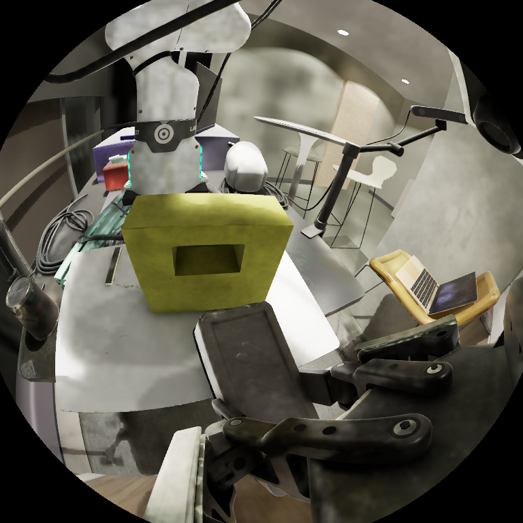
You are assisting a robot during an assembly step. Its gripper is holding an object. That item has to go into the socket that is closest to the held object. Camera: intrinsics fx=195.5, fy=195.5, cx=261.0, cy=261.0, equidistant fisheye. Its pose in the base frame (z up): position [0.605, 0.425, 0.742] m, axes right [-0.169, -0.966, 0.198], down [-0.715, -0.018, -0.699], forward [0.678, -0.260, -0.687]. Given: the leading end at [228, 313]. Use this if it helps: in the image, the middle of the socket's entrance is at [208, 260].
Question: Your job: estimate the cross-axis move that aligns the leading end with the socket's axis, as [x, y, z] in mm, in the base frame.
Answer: [-1.0, 10.0, 12.7]
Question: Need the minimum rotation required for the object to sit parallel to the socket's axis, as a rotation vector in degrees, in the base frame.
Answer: [-1, 13, -10]
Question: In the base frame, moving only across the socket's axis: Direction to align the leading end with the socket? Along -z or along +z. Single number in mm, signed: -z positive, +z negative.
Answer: -12.7
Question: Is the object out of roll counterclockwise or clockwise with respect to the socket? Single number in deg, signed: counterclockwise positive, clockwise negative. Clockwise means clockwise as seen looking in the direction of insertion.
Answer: -8
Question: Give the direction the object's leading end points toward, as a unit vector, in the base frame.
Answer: [0.94, 0.26, 0.22]
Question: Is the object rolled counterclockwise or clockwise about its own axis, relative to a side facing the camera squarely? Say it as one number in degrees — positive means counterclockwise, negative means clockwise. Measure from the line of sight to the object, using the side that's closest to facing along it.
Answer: -20
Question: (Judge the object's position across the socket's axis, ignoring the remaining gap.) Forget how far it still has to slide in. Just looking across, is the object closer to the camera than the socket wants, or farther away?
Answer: farther away
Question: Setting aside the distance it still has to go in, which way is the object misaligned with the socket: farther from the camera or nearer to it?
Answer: Farther
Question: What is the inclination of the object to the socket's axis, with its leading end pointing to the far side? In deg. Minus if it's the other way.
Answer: -14
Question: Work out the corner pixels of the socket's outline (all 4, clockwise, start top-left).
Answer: [170, 246], [245, 243], [240, 272], [175, 276]
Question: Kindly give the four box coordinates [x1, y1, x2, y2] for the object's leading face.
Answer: [194, 298, 265, 325]
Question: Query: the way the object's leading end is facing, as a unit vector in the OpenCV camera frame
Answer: [-0.36, -0.83, 0.42]
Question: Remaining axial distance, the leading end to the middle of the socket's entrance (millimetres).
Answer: 37.1 mm
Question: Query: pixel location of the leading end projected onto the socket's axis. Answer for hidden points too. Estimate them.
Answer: [213, 304]
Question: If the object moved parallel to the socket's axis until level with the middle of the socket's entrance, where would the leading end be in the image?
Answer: [220, 271]
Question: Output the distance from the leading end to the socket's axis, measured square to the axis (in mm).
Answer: 16.2
